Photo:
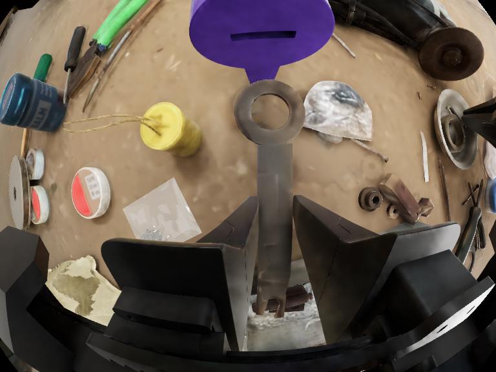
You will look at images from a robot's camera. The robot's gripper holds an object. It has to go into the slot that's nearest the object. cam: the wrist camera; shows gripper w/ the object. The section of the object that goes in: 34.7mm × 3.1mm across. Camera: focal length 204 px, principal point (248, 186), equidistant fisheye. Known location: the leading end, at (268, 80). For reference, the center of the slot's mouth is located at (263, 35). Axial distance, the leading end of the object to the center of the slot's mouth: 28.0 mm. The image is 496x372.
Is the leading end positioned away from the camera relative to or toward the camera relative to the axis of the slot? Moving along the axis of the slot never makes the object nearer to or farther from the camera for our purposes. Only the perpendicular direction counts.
Away

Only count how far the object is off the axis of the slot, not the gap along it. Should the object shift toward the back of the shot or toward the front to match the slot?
Toward the front

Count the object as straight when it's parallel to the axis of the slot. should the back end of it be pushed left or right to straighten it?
right

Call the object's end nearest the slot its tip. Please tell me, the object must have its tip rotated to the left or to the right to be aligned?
To the left.

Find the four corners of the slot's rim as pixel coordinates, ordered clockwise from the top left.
(229, 34), (296, 30), (294, 37), (231, 41)

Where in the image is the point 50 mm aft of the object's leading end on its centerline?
(271, 166)

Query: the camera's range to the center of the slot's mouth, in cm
13.1 cm

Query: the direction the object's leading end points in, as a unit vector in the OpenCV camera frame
[-0.01, -1.00, -0.05]

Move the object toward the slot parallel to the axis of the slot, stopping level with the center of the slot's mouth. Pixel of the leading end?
(263, 43)

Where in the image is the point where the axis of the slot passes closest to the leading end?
(269, 73)

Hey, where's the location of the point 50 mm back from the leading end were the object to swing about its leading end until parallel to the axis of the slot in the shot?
(278, 165)
